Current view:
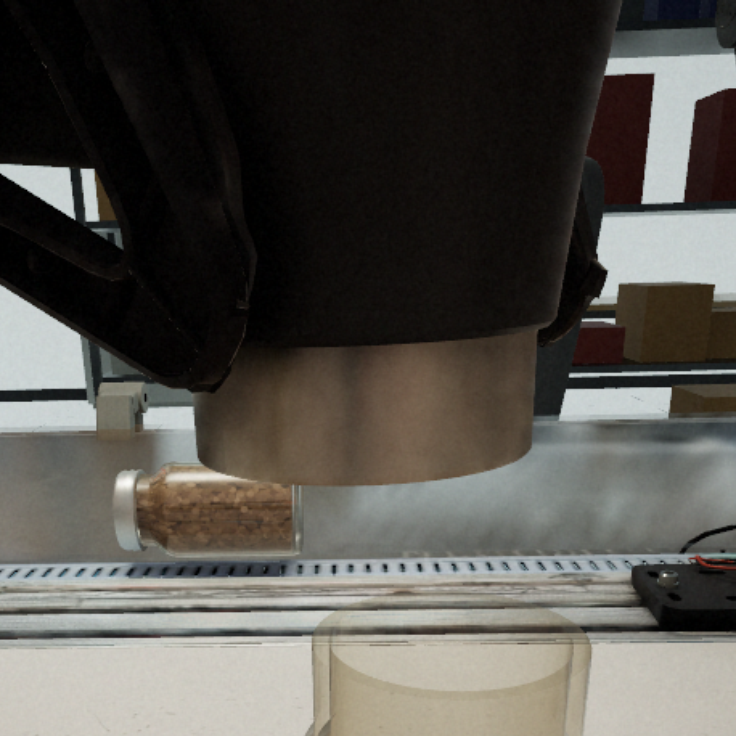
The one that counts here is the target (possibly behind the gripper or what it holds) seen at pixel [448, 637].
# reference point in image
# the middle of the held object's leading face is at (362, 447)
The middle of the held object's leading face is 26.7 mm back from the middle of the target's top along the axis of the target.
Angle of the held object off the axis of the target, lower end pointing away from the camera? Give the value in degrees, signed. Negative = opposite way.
0
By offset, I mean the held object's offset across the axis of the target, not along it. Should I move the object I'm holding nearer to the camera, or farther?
I should move it nearer.
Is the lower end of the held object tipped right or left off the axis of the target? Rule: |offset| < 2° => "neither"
neither
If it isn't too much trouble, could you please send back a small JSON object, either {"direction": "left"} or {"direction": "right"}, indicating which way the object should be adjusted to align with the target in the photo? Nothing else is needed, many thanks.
{"direction": "right"}
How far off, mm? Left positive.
13 mm
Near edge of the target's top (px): (454, 700)
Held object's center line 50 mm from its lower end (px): (354, 38)
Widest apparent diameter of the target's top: 283 px
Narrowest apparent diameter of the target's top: 109 px
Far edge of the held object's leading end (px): (369, 419)
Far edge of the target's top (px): (443, 590)
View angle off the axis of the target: 67°
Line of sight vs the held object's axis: 79°
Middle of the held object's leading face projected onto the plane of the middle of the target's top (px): (362, 621)
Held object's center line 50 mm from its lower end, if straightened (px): (361, 38)
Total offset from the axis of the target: 14 mm
